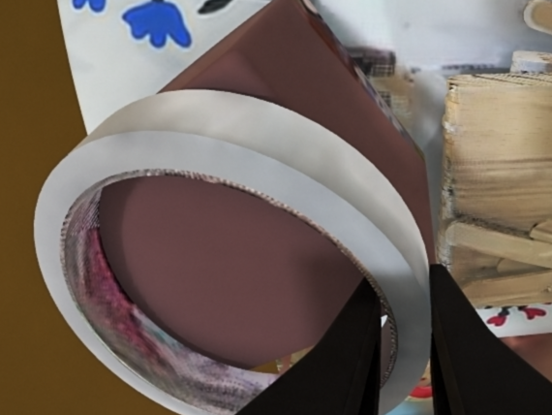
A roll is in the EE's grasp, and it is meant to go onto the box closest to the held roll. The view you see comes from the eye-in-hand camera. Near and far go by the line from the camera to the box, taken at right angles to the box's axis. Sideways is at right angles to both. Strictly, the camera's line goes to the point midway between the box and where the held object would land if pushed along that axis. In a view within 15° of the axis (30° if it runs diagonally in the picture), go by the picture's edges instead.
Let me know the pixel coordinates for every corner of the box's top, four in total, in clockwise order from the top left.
(38, 218), (231, 52), (441, 293), (223, 381)
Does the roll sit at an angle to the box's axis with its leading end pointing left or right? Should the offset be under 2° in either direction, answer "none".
none
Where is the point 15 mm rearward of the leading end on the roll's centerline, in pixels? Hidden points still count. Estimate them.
(221, 321)
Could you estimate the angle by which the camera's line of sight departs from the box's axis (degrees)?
47°
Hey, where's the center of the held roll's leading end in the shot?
(237, 277)
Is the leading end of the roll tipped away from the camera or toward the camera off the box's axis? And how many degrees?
0°
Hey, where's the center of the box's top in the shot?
(220, 263)
